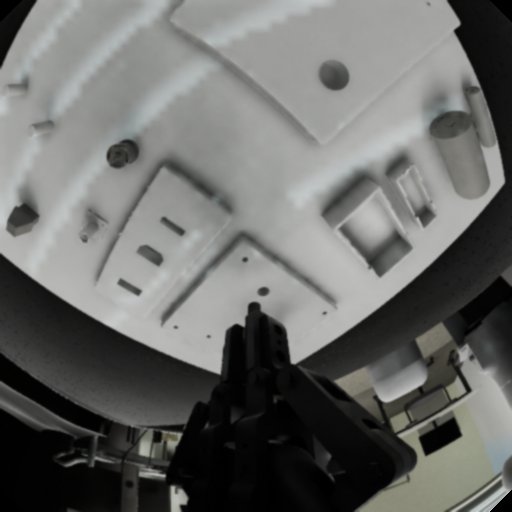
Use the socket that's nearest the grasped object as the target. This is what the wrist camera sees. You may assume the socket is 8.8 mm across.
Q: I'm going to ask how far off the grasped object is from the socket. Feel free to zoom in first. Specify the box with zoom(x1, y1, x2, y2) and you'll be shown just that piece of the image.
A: zoom(200, 240, 300, 340)
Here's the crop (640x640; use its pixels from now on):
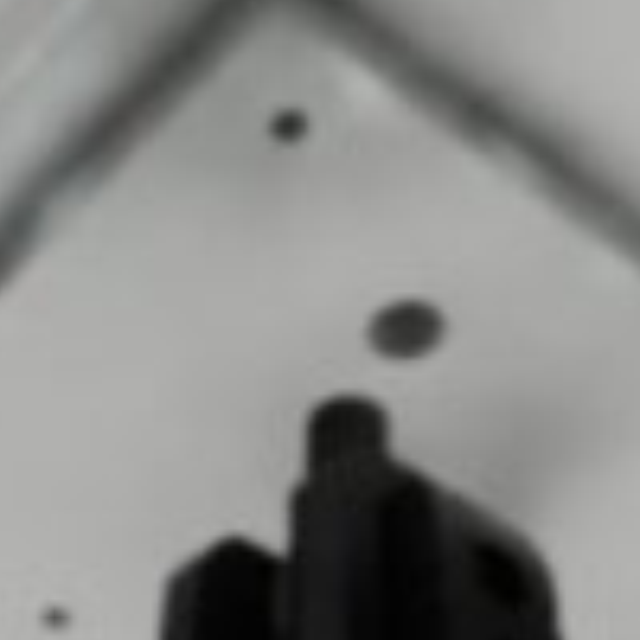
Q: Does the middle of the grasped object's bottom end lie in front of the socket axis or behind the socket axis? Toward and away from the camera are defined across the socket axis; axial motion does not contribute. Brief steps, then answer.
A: Leading end at (347, 420), socket at (405, 331)
Gap along the axis ≈ 19.0 mm
Pushed straight in, it lands at (332, 296)
Its miss has a component of 44.9 px toward the viewer
Scale that way ≈ 6.47 px/mm
Offset = 44.9 / 6.47 = 6.9 mm
Final answer: In front
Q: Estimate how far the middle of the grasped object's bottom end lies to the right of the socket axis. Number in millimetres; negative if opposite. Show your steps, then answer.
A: Leading end at (347, 420), socket at (405, 331)
Gap along the axis ≈ 19.0 mm
Pushed straight in, it lands at (332, 296)
Its miss has a component of 67.9 px to the left
Scale that way ≈ 8.87 px/mm
Offset = 67.9 / 8.87 = 7.7 mm
Final answer: -7.7
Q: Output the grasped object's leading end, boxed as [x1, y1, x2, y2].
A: [307, 392, 387, 446]
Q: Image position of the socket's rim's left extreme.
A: (367, 337)
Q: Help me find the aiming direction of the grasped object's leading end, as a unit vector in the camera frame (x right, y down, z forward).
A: [0.00, -0.58, 0.81]
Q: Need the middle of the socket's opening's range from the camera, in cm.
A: 17.5 cm
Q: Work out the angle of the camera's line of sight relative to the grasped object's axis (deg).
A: 47
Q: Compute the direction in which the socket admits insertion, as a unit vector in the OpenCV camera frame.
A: [-0.10, -0.57, 0.82]
